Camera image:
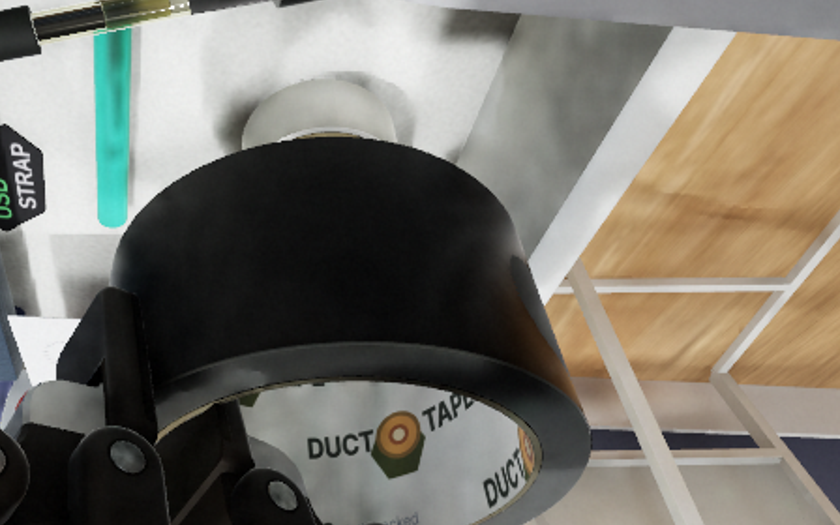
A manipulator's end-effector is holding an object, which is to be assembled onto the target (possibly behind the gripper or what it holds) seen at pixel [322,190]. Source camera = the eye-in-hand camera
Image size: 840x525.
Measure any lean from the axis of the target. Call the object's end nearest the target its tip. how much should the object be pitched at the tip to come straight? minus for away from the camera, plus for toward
+2°
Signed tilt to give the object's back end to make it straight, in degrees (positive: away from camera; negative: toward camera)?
+2°
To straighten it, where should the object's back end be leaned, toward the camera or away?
It should be leaned away from the camera.
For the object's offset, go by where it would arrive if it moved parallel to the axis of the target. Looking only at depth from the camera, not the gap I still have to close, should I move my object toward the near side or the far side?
Toward the far side.
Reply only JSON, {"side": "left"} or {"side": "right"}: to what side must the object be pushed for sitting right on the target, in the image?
{"side": "right"}
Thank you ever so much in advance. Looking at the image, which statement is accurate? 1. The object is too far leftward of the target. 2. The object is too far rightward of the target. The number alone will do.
1
